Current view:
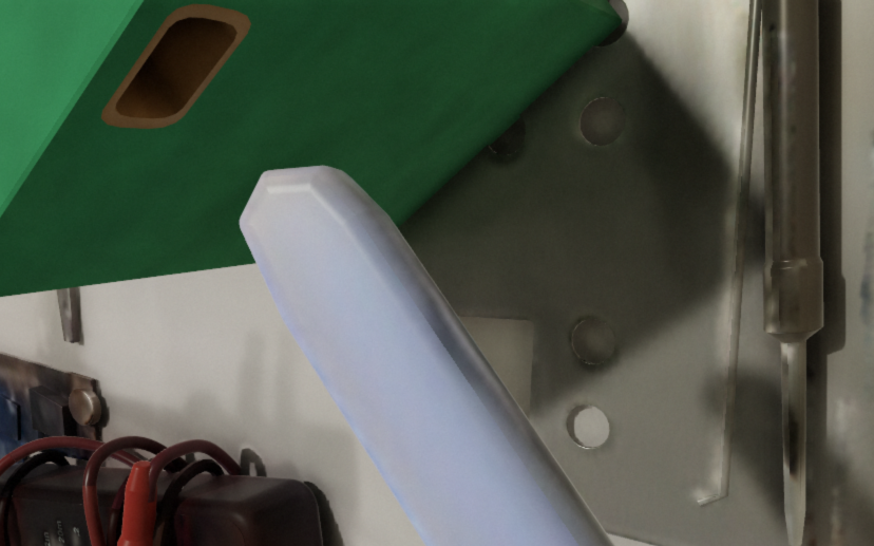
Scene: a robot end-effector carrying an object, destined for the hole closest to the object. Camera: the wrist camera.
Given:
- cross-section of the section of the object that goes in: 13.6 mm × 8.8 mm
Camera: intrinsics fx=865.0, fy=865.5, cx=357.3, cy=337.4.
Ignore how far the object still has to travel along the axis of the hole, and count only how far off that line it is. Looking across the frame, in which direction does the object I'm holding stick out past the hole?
To the right.
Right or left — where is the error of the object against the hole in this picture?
Right
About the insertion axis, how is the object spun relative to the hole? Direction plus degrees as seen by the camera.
CW 12°
